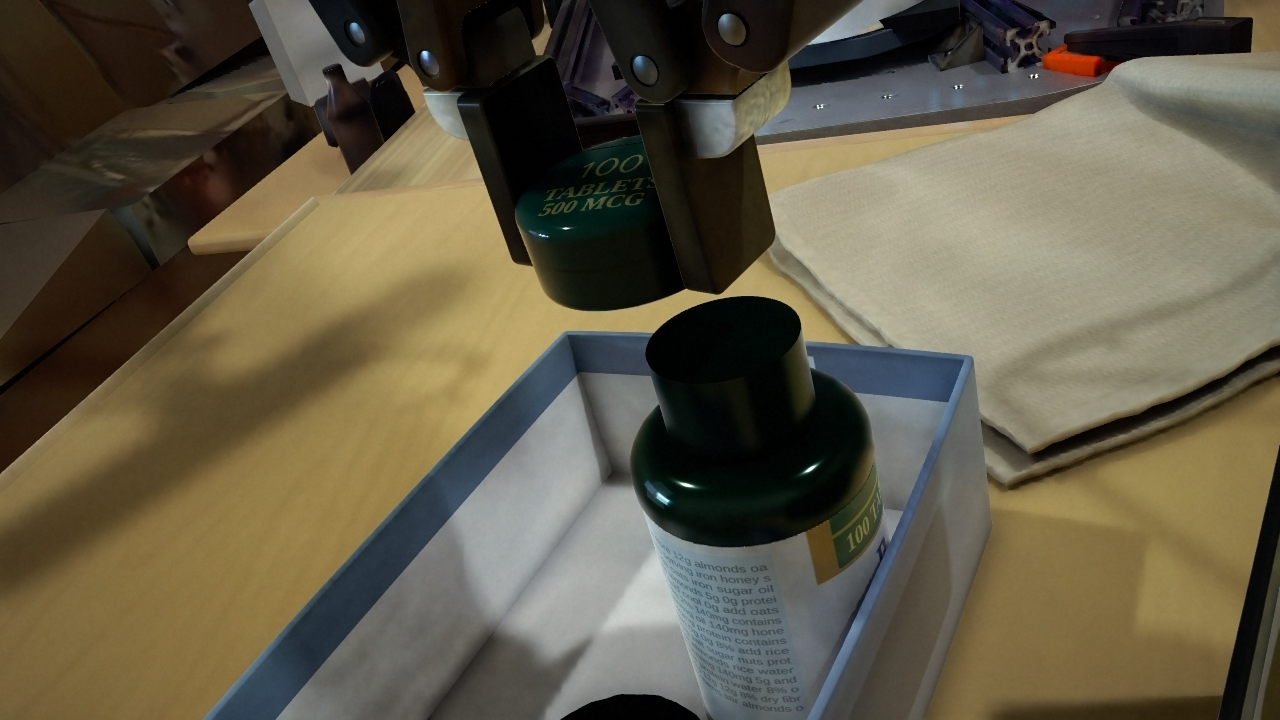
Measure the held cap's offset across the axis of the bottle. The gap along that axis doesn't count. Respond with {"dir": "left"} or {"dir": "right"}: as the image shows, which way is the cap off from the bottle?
{"dir": "left"}
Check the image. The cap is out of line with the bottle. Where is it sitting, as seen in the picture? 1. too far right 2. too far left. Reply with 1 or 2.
2
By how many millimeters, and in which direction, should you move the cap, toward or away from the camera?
10.2 mm toward the camera
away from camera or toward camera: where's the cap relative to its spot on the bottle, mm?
away from camera, 10.2 mm
